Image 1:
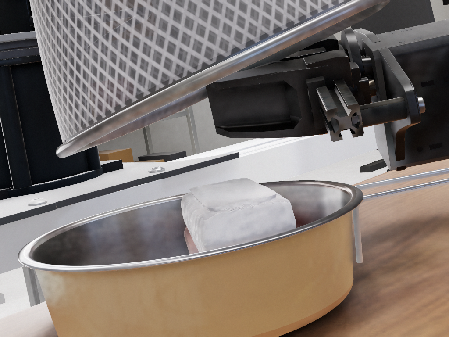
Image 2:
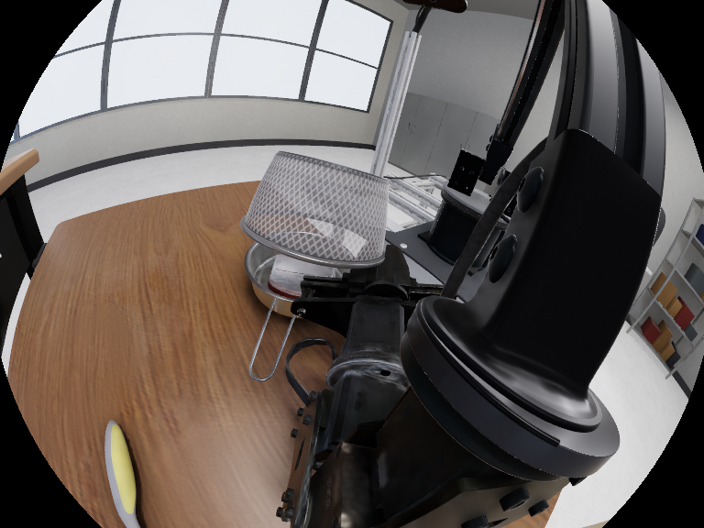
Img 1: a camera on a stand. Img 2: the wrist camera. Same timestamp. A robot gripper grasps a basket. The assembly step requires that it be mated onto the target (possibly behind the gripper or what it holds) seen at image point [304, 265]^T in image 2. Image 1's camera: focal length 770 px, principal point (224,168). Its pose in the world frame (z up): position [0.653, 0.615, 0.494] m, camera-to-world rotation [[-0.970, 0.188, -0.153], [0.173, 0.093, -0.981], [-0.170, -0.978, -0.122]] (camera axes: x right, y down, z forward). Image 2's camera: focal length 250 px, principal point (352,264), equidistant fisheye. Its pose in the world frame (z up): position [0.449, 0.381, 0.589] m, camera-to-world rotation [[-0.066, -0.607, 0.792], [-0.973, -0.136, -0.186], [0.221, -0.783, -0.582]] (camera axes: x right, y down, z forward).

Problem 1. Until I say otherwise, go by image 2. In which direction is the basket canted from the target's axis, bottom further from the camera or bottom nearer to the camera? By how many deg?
15° nearer
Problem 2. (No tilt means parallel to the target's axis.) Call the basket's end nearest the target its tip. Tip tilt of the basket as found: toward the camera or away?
As found, the tip is tilted 15° toward the camera.
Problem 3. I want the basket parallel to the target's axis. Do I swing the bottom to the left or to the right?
Right
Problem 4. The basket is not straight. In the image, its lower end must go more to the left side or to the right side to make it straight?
right
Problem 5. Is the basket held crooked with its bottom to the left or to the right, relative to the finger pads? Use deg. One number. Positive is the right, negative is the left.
-15
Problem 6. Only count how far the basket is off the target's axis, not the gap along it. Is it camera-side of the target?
Yes.
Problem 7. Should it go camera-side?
No.
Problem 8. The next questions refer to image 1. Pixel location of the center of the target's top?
(230,190)
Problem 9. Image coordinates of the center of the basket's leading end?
(224,85)
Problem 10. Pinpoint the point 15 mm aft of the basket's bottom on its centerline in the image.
(203,41)
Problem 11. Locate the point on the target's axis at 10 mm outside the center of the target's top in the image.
(224,159)
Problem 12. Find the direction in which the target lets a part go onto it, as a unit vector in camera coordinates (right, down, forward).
[0.17, 0.98, 0.12]
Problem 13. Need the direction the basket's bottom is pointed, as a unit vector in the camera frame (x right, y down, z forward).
[0.43, 0.90, 0.07]
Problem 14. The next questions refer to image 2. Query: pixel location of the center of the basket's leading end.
(314,236)
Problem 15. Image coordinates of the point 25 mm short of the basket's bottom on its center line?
(322,204)
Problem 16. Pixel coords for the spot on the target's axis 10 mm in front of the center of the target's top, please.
(306,255)
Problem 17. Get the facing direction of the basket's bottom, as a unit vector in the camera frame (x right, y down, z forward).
[-0.28, 0.90, 0.34]
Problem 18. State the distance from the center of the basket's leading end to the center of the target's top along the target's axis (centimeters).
3.22
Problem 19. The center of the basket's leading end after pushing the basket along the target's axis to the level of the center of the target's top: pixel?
(308,269)
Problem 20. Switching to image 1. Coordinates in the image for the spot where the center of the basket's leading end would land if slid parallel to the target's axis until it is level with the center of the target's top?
(241,186)
